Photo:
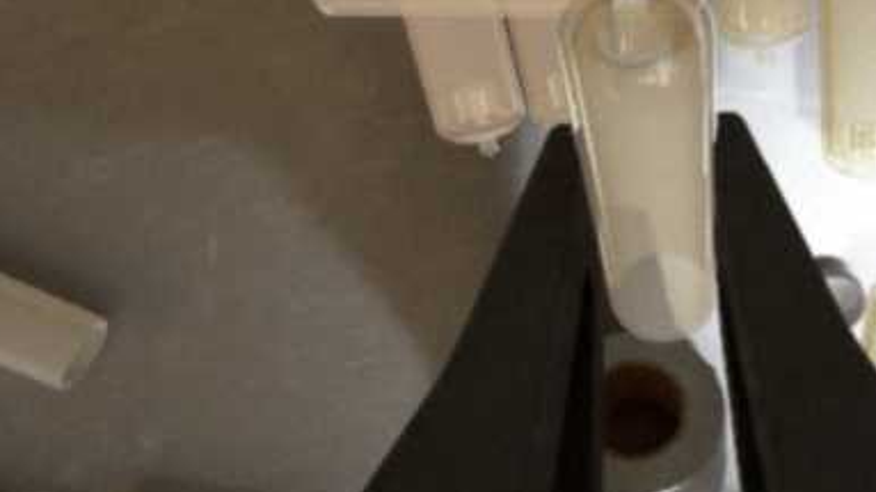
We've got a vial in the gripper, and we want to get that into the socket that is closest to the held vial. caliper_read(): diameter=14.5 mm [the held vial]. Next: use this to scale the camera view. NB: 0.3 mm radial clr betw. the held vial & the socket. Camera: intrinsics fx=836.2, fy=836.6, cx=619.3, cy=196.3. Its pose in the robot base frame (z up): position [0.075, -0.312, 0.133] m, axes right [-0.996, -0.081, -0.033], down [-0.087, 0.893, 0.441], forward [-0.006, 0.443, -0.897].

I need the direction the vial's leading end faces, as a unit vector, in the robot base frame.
[-0.15, 0.86, -0.48]

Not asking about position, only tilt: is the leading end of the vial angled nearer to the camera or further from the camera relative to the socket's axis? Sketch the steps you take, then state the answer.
If it were straight, the vial would be seen about 33° from end-on
It's seen about 29° from end-on
Its back end leans 33 - 29 = 4° nearer to the camera, so its leading end points further from the camera
=> further

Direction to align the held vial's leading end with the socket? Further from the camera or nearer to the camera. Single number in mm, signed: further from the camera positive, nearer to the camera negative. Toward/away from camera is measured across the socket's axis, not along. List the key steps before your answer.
Leading end at (663, 293), socket at (634, 408)
Gap along the axis ≈ 25.8 mm
Pushed straight in, it lands at (674, 382)
Its miss has a component of 19.6 px further from the camera
Scale that way ≈ 5.88 px/mm
Offset = 19.6 / 5.88 = 3.3 mm
=> -3.3

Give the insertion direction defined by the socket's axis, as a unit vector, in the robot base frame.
[-0.16, 0.90, -0.41]

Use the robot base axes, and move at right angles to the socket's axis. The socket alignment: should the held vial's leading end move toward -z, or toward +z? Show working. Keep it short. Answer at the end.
Move to the right ≈ -6.8 mm, along [-0.97, -0.22, -0.10]
Move further from the camera ≈ -3.3 mm, along [0.18, -0.39, -0.91]
z: -6.8 × -0.1 + -3.3 × -0.91 = 3.7 mm
=> +z
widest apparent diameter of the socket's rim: 97 px
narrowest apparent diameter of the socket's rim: 89 px
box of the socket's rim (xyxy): [586, 365, 683, 454]
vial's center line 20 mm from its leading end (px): (654, 210)
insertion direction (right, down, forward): [0.10, 0.63, 0.77]
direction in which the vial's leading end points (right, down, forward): [0.10, 0.57, 0.81]
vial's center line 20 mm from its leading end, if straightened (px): (653, 200)
